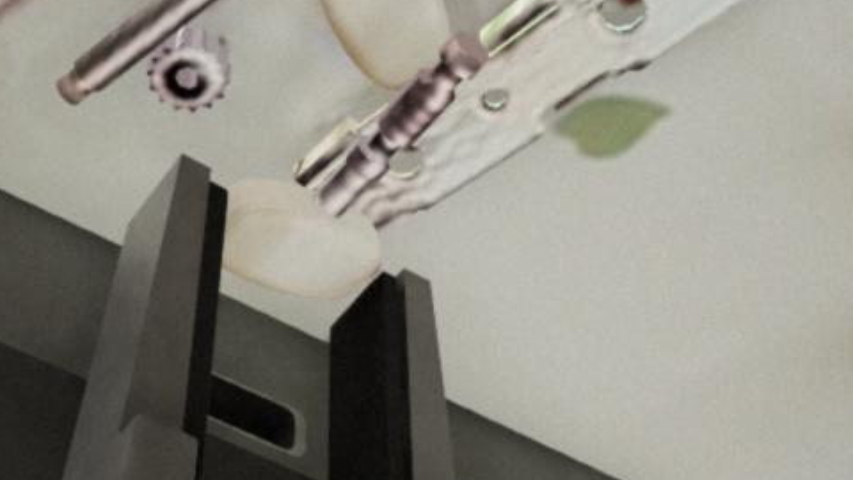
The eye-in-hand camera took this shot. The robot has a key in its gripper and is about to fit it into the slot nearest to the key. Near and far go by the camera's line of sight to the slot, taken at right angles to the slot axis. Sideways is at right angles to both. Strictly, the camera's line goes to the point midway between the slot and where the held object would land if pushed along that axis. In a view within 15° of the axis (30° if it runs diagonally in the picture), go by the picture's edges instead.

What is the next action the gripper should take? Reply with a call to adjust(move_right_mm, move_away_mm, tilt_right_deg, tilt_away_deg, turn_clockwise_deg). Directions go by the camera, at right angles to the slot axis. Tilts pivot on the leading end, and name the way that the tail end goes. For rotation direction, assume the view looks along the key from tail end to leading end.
adjust(5.2, 2.7, -3, 0, 14)
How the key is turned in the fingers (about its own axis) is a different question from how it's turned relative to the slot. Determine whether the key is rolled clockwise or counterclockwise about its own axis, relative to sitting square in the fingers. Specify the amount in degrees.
13° counterclockwise
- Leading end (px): (263, 275)
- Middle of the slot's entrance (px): (216, 397)
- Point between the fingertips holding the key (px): (280, 257)
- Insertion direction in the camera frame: [-0.52, 0.67, 0.53]
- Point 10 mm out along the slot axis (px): (254, 351)
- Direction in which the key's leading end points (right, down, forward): [-0.56, 0.64, 0.53]
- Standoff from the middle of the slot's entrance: 22.3 mm
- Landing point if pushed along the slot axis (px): (178, 382)
